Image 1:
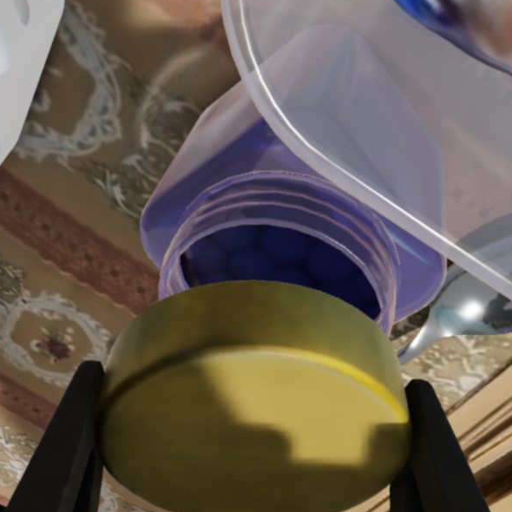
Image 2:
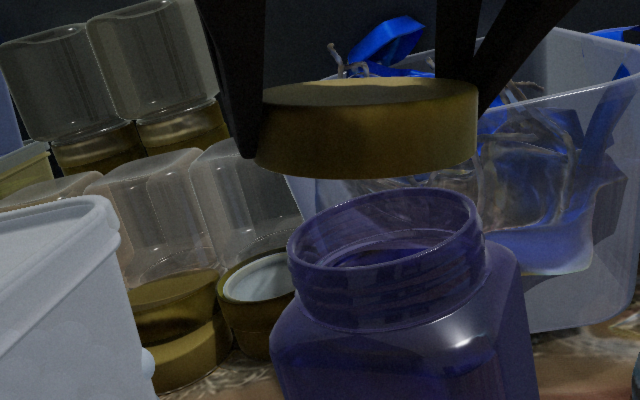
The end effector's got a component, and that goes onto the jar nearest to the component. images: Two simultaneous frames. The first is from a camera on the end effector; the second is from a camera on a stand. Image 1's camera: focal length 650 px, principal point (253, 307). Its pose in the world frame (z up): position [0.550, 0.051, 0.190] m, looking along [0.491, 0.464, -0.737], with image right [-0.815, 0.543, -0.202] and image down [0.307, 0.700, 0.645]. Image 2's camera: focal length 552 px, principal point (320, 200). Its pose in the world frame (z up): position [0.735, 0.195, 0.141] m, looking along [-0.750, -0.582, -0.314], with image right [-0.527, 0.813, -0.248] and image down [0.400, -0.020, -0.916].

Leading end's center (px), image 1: (253, 386)
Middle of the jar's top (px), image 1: (270, 317)
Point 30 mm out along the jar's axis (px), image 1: (241, 423)
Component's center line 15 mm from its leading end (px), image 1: (252, 452)
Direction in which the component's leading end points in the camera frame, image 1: [0.02, -0.70, 0.71]
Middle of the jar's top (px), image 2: (378, 222)
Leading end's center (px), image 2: (362, 149)
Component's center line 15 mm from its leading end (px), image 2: (360, 90)
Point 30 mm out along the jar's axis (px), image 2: (352, 115)
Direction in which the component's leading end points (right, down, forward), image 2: [0.05, 0.95, 0.31]
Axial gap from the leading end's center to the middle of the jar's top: 21 mm
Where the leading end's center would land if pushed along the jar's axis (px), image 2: (379, 221)
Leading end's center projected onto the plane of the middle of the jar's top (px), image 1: (272, 317)
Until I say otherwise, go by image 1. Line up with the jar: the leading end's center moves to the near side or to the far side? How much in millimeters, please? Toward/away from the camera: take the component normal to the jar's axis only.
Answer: 0 mm
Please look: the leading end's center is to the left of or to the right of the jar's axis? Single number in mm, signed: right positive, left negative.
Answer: 0
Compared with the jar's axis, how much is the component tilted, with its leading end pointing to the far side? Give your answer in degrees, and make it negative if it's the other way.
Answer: -2
